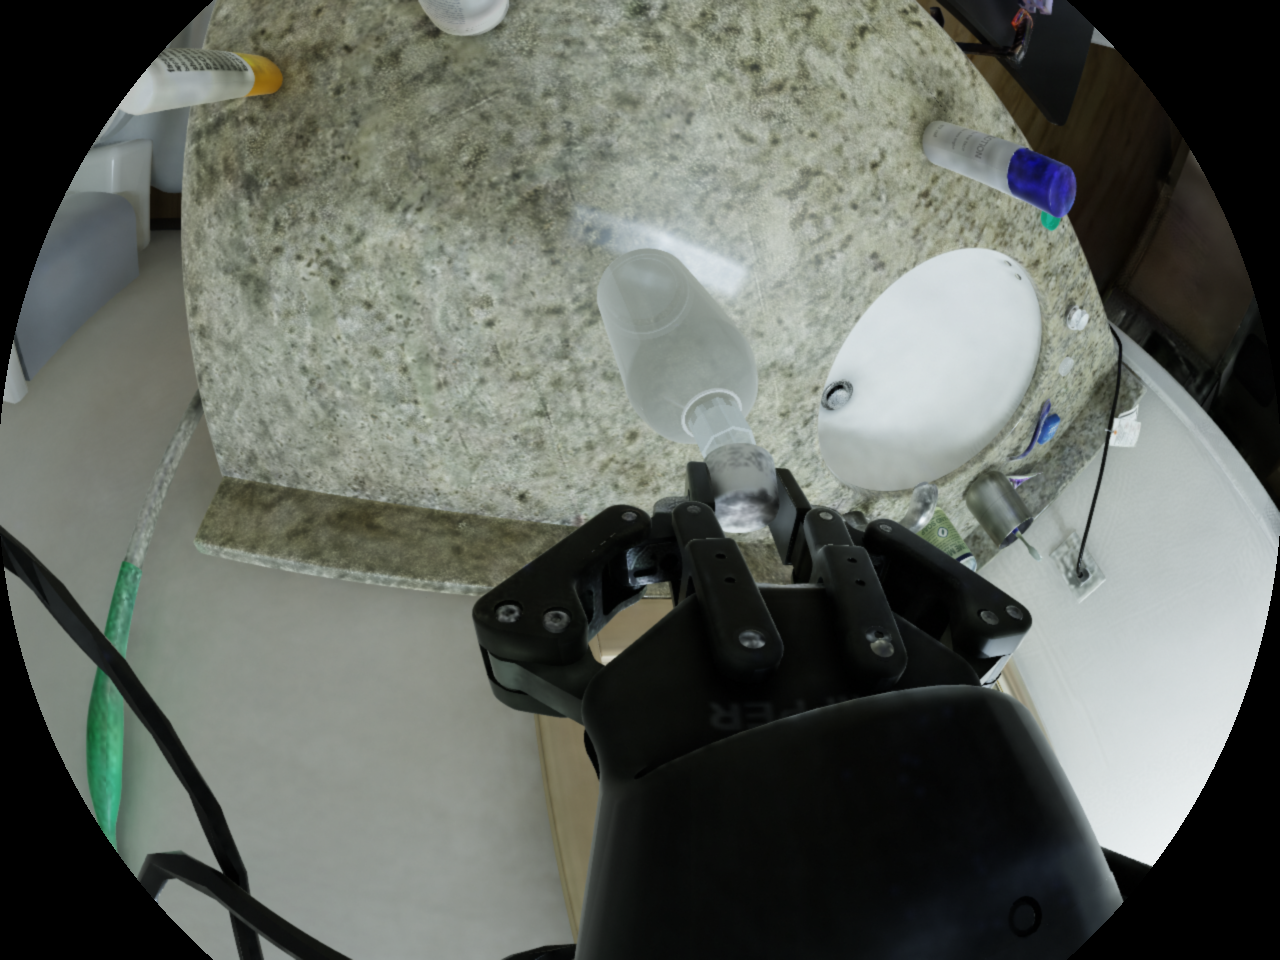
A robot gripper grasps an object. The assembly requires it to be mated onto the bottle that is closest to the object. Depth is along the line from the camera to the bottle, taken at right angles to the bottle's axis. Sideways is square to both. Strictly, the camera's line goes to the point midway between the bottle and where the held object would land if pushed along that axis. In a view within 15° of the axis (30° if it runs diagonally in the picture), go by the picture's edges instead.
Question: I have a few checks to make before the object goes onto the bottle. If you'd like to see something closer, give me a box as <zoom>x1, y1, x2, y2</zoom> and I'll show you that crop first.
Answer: <zoom>670, 400, 820, 550</zoom>
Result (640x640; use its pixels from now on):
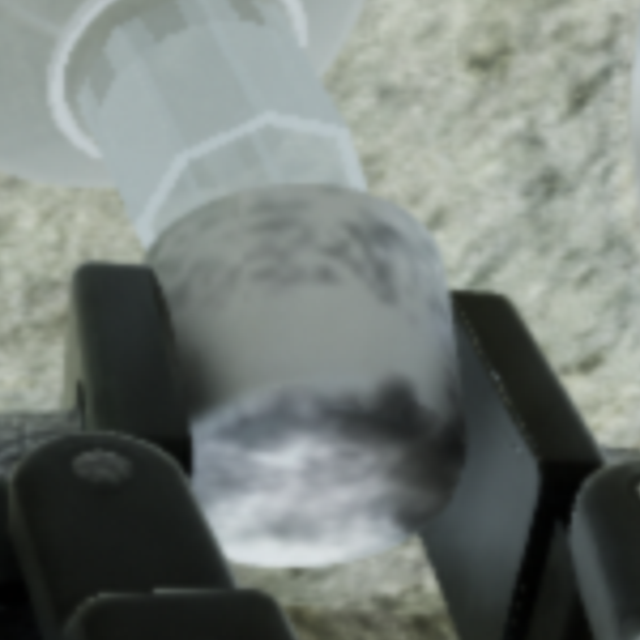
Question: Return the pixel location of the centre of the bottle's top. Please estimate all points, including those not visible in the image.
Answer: (253, 208)
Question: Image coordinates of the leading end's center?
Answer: (290, 287)
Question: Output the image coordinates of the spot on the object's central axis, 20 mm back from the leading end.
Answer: (304, 472)
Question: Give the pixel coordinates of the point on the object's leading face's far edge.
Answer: (331, 373)
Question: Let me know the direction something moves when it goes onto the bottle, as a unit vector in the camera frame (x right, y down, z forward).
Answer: [-0.20, -0.71, 0.67]
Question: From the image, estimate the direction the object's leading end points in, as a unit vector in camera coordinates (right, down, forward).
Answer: [0.07, -0.80, 0.60]
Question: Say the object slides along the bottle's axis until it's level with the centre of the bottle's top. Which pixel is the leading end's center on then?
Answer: (260, 227)
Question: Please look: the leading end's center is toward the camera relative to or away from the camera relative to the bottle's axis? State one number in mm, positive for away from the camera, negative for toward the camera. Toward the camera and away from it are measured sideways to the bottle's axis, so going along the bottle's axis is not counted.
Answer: 2.8
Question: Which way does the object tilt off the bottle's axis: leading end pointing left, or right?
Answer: right
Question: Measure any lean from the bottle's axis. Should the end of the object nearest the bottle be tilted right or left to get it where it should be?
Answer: left
